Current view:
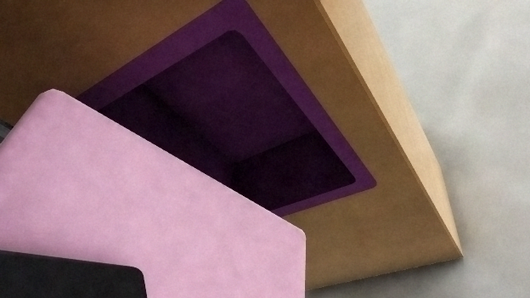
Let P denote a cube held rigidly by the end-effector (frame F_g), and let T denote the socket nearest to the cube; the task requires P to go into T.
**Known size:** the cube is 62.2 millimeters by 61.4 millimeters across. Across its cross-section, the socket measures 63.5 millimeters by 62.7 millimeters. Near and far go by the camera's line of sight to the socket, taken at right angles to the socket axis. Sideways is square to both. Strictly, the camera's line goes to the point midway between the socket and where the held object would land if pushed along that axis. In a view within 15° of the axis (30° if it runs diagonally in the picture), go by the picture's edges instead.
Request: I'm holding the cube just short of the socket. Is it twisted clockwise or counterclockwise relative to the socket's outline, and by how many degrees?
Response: Counterclockwise, 9 degrees.
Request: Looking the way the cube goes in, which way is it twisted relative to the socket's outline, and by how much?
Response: Counterclockwise, 9°
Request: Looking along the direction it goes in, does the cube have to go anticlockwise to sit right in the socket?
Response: No
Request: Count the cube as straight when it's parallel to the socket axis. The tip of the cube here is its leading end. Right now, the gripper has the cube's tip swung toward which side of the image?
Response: Left
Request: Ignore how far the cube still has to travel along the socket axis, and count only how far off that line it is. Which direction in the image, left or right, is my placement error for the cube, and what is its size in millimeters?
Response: Left, 17 mm
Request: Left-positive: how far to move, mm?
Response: -17 mm
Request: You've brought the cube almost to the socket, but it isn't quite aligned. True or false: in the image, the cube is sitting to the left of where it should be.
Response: True
